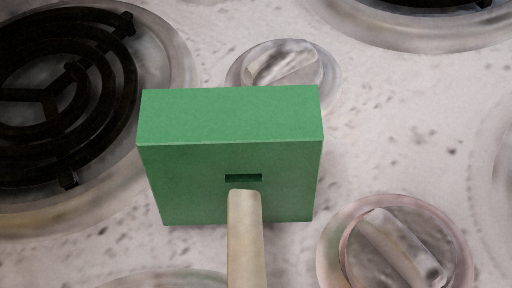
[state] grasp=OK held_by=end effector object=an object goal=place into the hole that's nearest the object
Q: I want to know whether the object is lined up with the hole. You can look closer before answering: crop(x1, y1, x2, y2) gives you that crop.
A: crop(190, 128, 350, 288)
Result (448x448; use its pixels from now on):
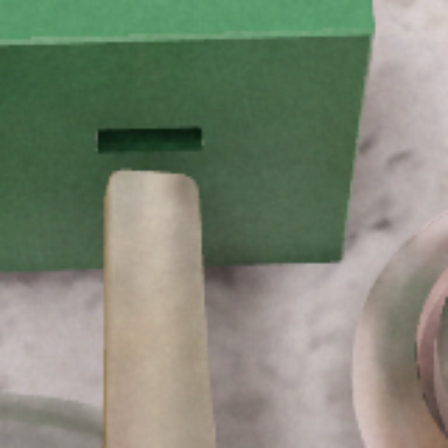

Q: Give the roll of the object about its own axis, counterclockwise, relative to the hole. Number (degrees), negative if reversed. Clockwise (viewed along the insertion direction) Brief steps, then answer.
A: Across its leading end, its midline runs from (107, 175) to (195, 180)
Matched to the hole, that would run from (107, 178) to (196, 177)
So it's rolled about 10° clockwise
Answer: -10

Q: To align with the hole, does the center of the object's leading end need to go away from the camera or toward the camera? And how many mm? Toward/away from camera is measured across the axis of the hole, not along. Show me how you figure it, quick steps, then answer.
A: Leading end at (151, 178), hole at (149, 140)
Gap along the axis ≈ 6.6 mm
Pushed straight in, it lands at (151, 129)
Its miss has a component of 10.7 px toward the camera
Scale that way ≈ 4.54 px/mm
Offset = 10.7 / 4.54 = 2.4 mm
Answer: away, 2.4 mm

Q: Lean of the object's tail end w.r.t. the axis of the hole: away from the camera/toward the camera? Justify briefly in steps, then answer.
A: If it were straight, the object would be seen about 59° from end-on
It's seen about 64° from end-on
Its tail end leans 64 - 59 = 5° away from the camera, so its leading end points toward the camera
Answer: away

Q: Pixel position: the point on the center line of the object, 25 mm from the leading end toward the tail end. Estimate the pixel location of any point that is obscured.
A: (151, 389)

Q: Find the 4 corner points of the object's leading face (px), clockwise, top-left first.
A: (109, 169), (198, 174), (193, 186), (105, 181)

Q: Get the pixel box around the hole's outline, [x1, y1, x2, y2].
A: [94, 127, 202, 153]

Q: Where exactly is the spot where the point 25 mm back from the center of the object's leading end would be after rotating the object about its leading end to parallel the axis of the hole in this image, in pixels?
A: (153, 382)
